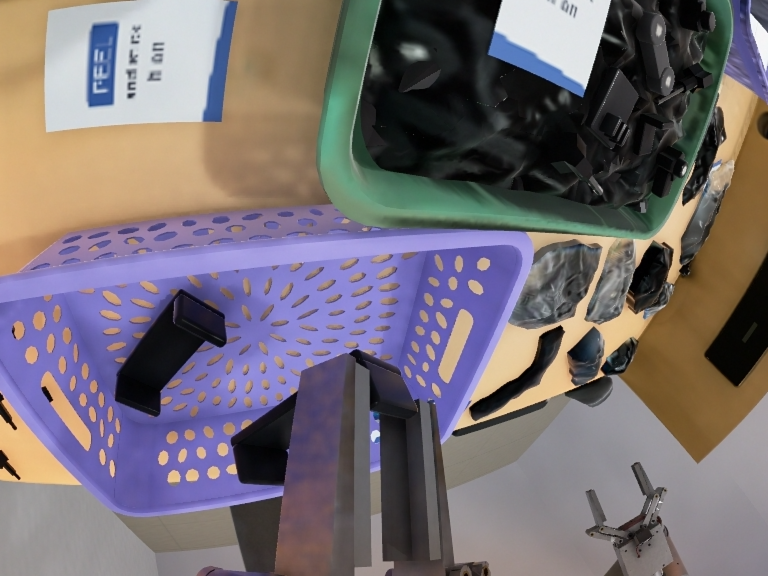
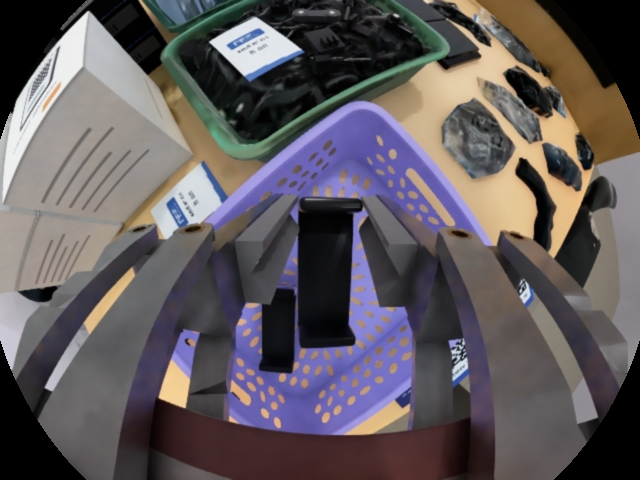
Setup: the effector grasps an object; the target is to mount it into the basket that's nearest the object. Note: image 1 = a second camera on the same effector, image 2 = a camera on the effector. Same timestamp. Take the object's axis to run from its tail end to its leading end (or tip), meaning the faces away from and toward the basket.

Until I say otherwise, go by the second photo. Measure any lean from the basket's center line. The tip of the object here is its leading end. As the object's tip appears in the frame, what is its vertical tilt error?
Tip tilted up

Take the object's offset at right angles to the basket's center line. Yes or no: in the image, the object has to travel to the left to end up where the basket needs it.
No

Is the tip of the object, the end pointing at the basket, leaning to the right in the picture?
No

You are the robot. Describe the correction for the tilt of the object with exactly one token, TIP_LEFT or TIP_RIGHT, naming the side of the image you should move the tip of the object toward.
TIP_RIGHT

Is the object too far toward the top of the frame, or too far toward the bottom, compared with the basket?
Too far toward the top

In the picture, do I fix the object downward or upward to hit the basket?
Fix it downward in the picture.
